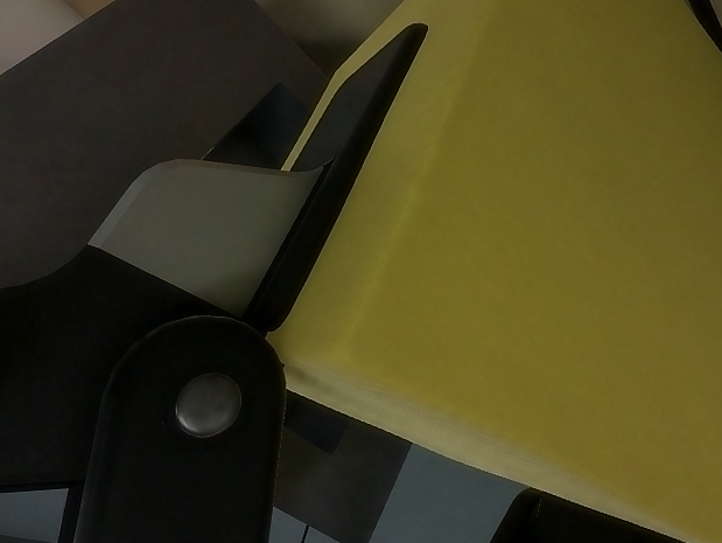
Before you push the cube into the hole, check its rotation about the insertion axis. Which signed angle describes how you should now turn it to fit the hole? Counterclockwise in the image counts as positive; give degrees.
-9.4°
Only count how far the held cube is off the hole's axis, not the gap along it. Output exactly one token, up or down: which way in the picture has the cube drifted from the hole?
down
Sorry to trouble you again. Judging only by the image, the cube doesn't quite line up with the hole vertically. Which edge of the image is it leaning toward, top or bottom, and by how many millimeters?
Bottom, 6 mm
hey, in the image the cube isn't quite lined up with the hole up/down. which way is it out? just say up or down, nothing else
down
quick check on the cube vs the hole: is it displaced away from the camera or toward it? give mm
away from the camera, 9 mm
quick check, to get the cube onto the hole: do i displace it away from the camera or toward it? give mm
toward the camera, 9 mm
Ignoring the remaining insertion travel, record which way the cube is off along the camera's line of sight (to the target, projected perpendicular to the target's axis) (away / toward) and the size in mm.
Away, 9 mm
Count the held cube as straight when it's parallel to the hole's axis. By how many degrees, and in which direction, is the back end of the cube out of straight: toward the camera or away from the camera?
5.4°, toward the camera
